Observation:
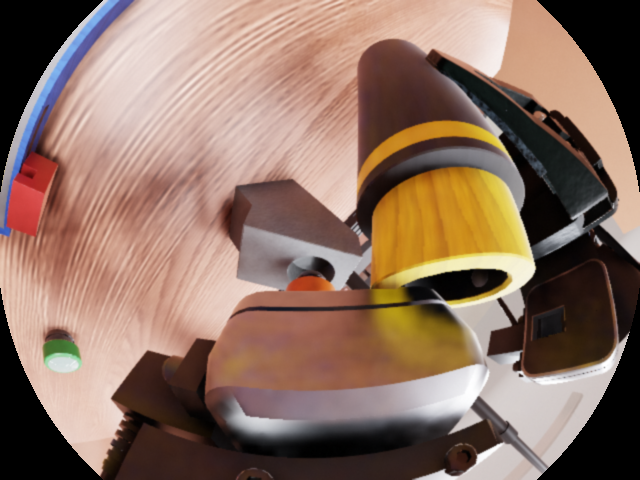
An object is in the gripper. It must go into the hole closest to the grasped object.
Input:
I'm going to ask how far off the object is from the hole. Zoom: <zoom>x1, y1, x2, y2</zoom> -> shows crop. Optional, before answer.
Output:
<zoom>270, 230, 370, 330</zoom>
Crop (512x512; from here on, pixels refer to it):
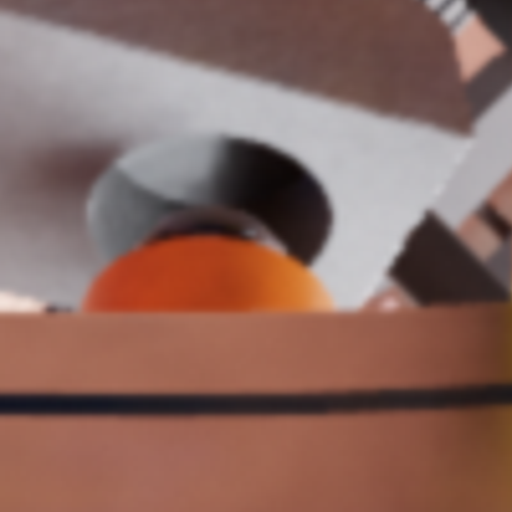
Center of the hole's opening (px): [209, 223]
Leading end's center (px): [209, 255]
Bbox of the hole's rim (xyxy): [87, 134, 332, 298]
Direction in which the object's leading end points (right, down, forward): [-0.02, -0.55, 0.84]
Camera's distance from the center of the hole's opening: 15.5 cm
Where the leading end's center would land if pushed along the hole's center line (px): [210, 223]
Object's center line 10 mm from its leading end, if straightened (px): [207, 315]
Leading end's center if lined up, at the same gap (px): [208, 254]
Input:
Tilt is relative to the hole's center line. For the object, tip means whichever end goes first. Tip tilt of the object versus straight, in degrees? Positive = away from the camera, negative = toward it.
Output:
+6°
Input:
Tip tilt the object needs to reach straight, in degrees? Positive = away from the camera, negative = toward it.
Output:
-6°
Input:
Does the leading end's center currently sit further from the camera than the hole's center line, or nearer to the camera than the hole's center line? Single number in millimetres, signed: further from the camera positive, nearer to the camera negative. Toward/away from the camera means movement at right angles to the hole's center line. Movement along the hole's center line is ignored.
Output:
0.1
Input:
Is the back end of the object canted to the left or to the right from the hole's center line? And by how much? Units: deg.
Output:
0°
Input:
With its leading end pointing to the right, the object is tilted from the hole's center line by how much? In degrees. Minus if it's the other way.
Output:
0
